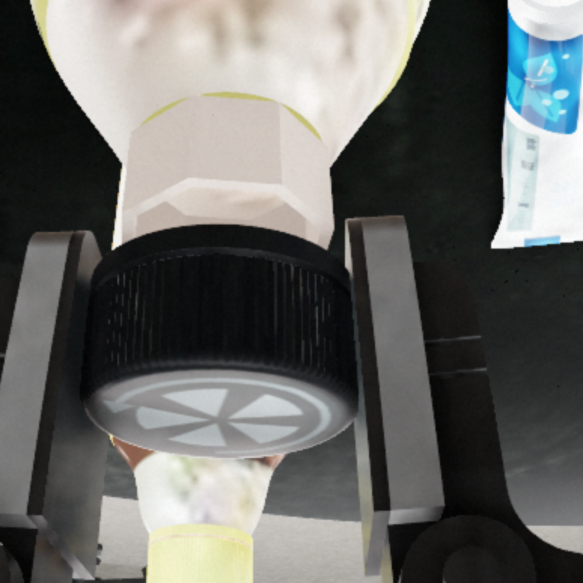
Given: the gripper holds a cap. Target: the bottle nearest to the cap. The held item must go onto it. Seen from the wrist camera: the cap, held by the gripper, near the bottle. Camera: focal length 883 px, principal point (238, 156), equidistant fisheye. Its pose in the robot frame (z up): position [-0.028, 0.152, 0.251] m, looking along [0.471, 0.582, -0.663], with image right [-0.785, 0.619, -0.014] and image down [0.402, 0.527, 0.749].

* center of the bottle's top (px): (225, 247)
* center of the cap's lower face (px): (222, 294)
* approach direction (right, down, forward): [0.01, -0.75, 0.66]
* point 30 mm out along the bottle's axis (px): (218, 492)
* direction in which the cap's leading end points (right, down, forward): [0.01, -0.80, 0.61]
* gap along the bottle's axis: 2.6 mm
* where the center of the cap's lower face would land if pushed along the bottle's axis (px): (222, 276)
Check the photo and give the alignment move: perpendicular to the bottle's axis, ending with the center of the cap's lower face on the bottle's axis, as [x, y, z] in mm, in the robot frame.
[-4.0, -4.5, 0.0]
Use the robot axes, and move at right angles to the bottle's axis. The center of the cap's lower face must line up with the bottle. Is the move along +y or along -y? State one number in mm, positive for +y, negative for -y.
-4.5
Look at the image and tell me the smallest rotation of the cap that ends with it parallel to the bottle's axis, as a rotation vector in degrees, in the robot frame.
[3, -2, 0]
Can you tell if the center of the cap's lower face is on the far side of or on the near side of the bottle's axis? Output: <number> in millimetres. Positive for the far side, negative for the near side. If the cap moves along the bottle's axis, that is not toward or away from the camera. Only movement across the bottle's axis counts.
+6.1
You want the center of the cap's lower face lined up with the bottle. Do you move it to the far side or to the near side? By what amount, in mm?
near side, 6.1 mm
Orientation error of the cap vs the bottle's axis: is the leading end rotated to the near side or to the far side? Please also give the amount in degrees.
near side, 4 degrees
